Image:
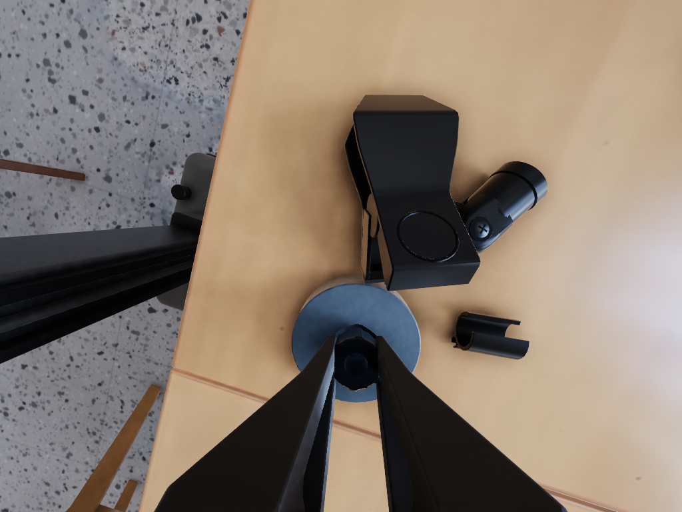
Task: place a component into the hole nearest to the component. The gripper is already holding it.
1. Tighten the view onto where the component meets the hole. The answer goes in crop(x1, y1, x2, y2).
crop(290, 290, 390, 390)
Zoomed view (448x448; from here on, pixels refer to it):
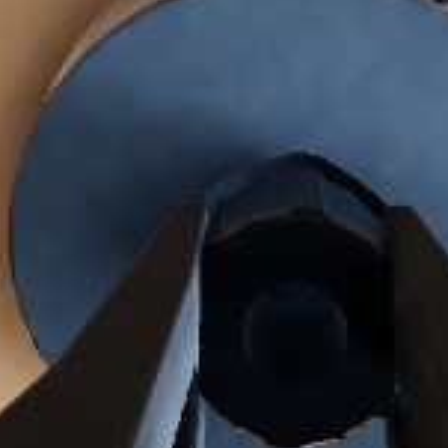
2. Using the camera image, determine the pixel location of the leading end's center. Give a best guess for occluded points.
(294, 269)
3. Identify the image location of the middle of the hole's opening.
(293, 251)
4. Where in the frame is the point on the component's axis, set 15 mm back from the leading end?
(295, 330)
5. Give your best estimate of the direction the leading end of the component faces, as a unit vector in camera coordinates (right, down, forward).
[0.06, 0.01, 1.00]
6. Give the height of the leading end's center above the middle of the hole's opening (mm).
7 mm
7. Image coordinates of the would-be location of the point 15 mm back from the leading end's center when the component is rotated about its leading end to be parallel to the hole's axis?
(297, 360)
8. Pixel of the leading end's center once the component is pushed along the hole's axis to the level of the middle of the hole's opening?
(293, 235)
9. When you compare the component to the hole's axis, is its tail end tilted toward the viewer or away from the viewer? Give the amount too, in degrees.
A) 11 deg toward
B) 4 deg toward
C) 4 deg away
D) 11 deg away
A
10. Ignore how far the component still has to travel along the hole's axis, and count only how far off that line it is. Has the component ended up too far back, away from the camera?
No
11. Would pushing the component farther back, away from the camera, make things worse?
No
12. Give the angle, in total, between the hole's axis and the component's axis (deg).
11 deg
